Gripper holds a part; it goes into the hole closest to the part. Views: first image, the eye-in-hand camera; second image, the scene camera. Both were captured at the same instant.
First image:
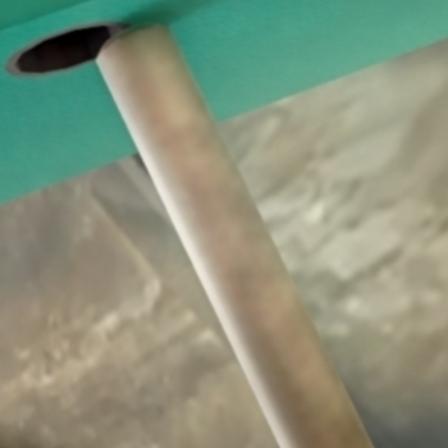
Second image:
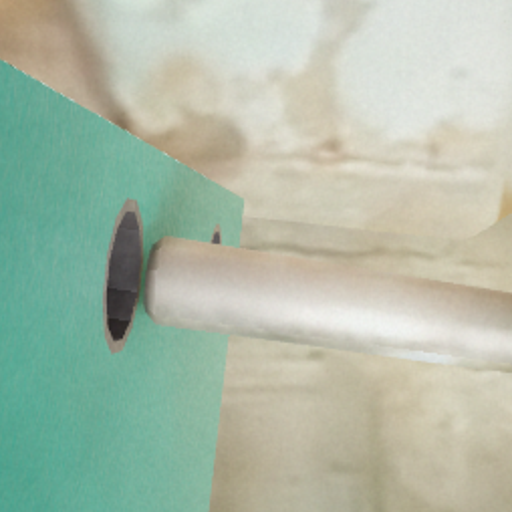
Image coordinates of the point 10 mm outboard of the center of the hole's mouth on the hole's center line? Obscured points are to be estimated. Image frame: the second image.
(226, 292)
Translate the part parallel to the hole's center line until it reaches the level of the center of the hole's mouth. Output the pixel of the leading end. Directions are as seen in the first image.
(127, 30)
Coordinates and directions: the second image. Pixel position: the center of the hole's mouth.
(124, 276)
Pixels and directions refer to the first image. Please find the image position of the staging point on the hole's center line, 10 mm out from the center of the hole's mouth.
(99, 125)
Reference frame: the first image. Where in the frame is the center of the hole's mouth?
(70, 50)
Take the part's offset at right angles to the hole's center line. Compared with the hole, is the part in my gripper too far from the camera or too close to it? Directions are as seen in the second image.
It's too far from the camera.
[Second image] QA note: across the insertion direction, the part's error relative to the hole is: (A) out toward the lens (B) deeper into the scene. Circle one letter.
B
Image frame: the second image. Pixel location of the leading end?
(149, 278)
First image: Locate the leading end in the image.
(130, 37)
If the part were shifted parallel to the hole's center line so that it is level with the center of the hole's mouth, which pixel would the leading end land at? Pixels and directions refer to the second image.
(140, 276)
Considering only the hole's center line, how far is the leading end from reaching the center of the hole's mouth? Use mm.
1.0 mm
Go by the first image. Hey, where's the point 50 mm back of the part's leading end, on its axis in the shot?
(308, 407)
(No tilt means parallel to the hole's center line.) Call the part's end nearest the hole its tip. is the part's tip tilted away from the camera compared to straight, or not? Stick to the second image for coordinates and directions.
no
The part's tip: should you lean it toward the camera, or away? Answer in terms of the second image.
away
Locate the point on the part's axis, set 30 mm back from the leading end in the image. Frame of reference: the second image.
(419, 319)
